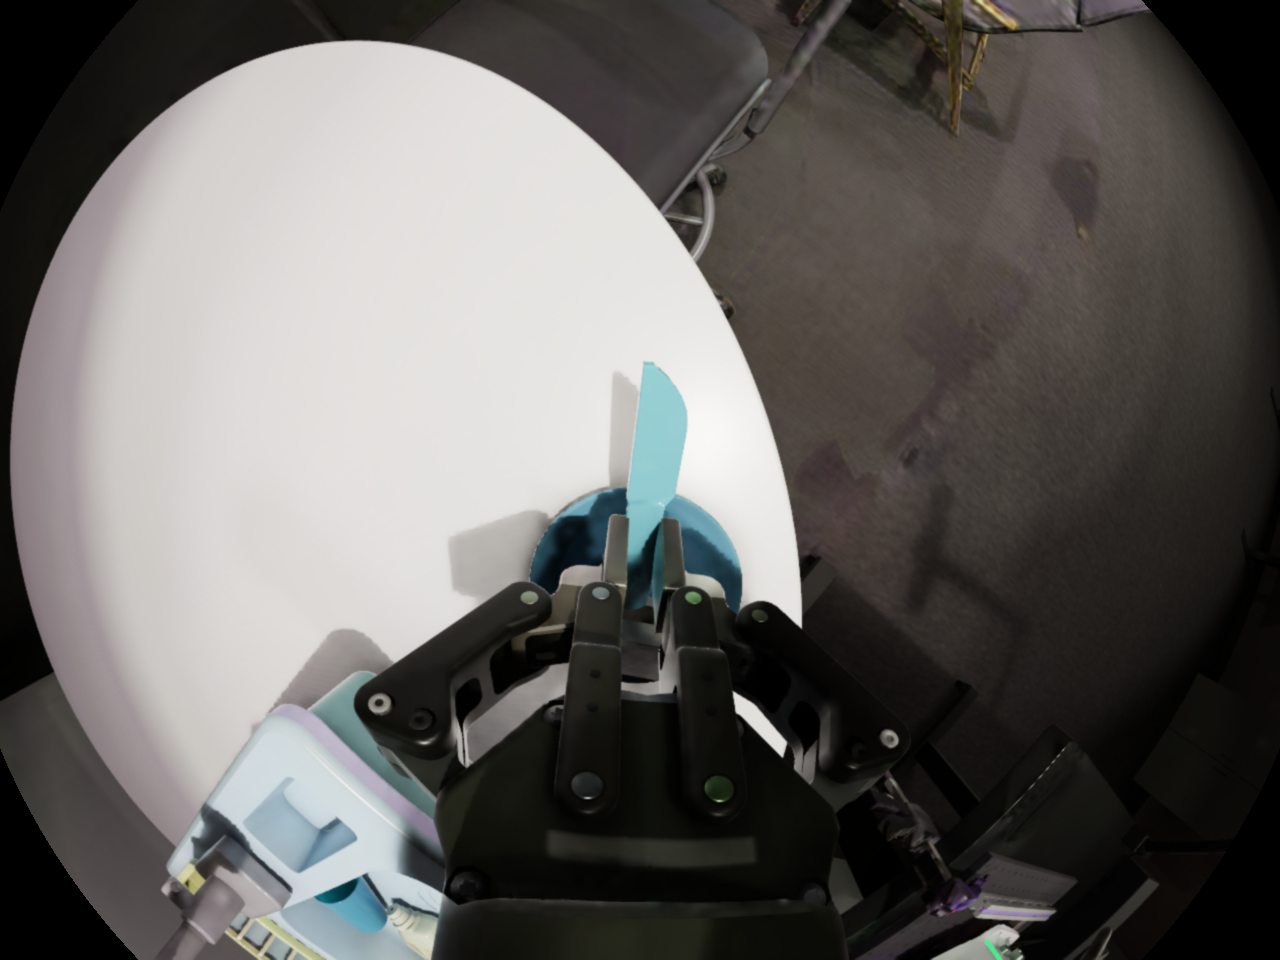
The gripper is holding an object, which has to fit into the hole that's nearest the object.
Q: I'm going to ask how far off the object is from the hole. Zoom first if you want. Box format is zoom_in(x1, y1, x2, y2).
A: zoom_in(570, 490, 700, 620)
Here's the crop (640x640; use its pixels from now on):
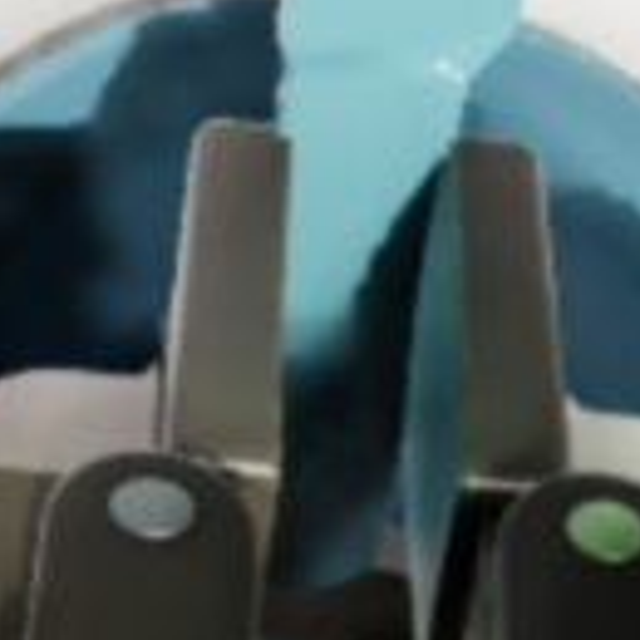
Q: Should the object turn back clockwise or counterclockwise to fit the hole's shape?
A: clockwise
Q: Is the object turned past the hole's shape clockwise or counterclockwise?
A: counterclockwise
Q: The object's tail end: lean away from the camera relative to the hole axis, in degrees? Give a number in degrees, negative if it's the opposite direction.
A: 6
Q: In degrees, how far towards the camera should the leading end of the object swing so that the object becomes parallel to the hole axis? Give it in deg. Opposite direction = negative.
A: -6
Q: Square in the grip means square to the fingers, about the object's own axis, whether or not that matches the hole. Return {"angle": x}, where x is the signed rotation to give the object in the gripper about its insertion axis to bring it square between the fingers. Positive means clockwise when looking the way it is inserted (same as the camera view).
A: {"angle": 4}
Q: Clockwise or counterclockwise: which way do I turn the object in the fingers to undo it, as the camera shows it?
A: clockwise
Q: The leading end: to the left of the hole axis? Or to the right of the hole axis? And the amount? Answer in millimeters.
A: 2.2 mm left
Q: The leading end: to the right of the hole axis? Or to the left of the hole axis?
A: Left
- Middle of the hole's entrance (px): (319, 602)
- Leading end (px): (298, 578)
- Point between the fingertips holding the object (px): (358, 244)
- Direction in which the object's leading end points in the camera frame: [-0.11, 0.82, 0.55]
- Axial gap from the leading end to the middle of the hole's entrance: 2.9 mm
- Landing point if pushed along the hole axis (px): (294, 598)
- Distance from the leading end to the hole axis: 2.2 mm
